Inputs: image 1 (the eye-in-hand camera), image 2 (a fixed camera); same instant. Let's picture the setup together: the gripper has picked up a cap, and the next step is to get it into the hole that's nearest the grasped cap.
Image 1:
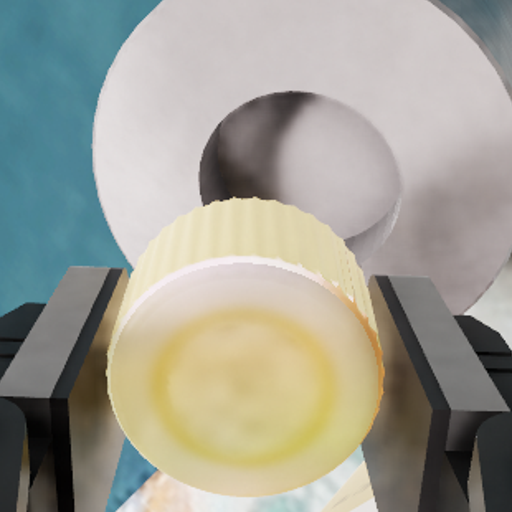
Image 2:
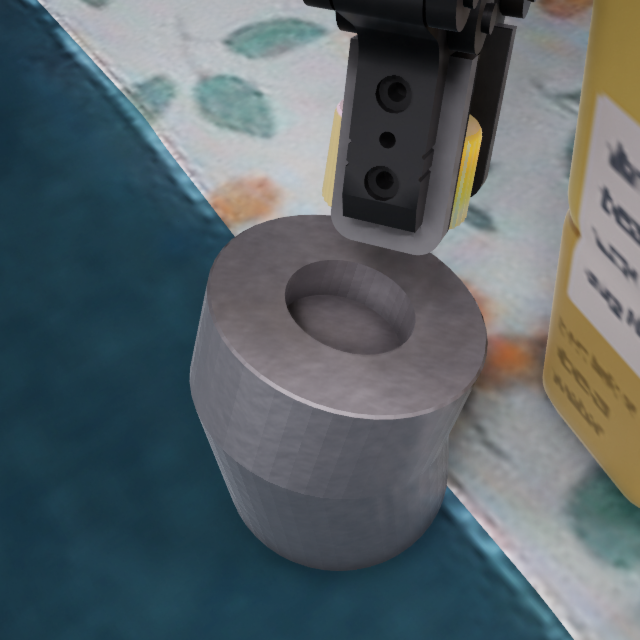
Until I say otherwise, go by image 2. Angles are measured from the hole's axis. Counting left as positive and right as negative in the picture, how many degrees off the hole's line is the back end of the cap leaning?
9°

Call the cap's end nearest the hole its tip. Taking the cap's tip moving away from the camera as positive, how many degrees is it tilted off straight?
-13°

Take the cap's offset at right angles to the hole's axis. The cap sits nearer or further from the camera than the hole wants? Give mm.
Nearer, 0.9 mm.

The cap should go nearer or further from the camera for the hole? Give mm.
Further, 0.9 mm.

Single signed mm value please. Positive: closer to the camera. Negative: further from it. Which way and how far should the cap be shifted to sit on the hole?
-0.9

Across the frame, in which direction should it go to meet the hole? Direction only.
left

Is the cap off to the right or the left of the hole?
It's off to the right.
